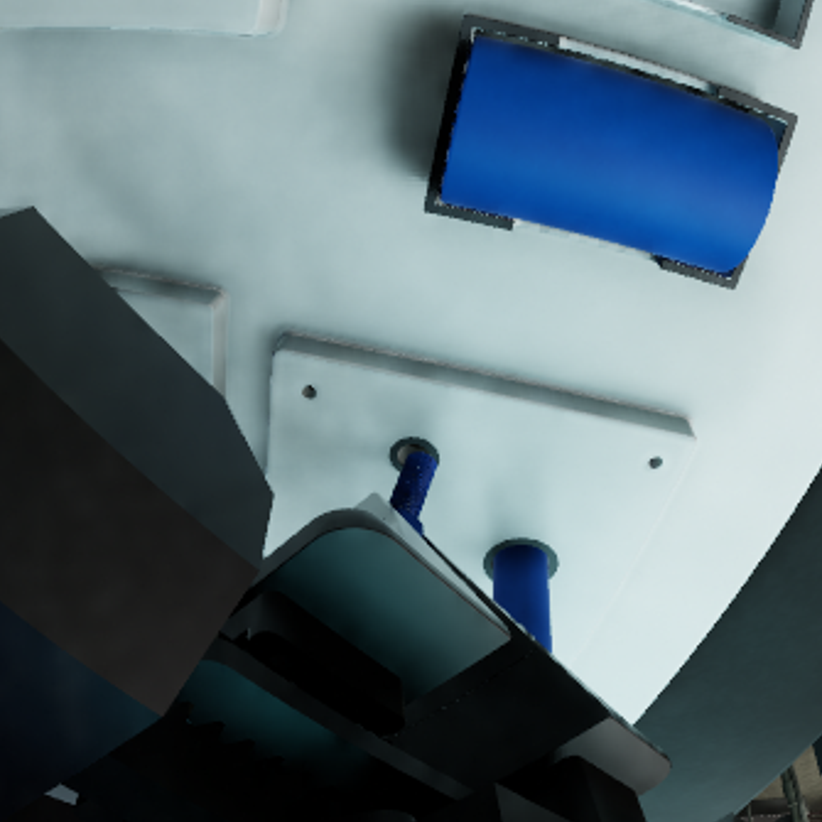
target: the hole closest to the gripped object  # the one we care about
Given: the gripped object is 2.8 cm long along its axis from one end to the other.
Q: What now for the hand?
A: Tilt the gripped object's rear end 9° right and 10° towards the camera, pivoting on its leading end. Shift the gripped object 2.1 mm left and 1.1 mm away from the camera. Then slide it straight in.
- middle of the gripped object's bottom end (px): (421, 462)
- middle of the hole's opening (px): (414, 457)
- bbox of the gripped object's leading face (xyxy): [406, 451, 437, 473]
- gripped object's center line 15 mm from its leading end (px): (404, 506)
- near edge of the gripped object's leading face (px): (423, 451)
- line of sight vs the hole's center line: 38°
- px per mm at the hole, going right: 3.9
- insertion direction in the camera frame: [0.09, -0.54, 0.83]
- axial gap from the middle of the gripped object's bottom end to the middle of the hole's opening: 2.8 mm
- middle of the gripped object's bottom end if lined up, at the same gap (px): (413, 464)
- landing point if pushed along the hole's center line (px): (422, 455)
